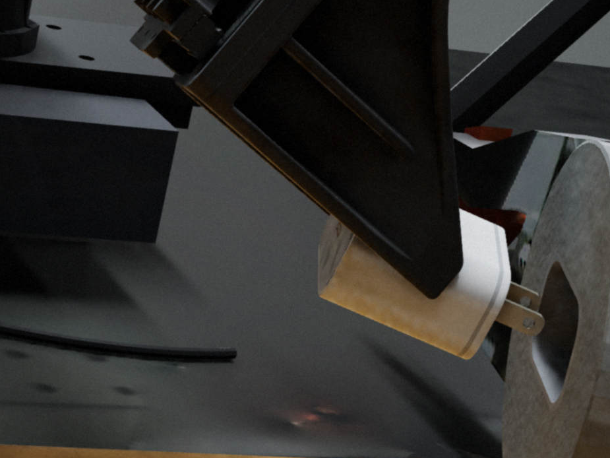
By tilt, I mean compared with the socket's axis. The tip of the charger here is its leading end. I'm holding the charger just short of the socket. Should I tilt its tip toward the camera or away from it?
Toward the camera.

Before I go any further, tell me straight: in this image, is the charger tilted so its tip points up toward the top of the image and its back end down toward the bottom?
No

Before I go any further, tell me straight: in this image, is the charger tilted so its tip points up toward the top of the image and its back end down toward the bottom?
No

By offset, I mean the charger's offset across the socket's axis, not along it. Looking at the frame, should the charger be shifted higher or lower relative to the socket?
Lower

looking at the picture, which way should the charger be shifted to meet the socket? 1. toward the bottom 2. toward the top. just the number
1

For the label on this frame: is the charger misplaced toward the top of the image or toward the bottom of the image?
Top
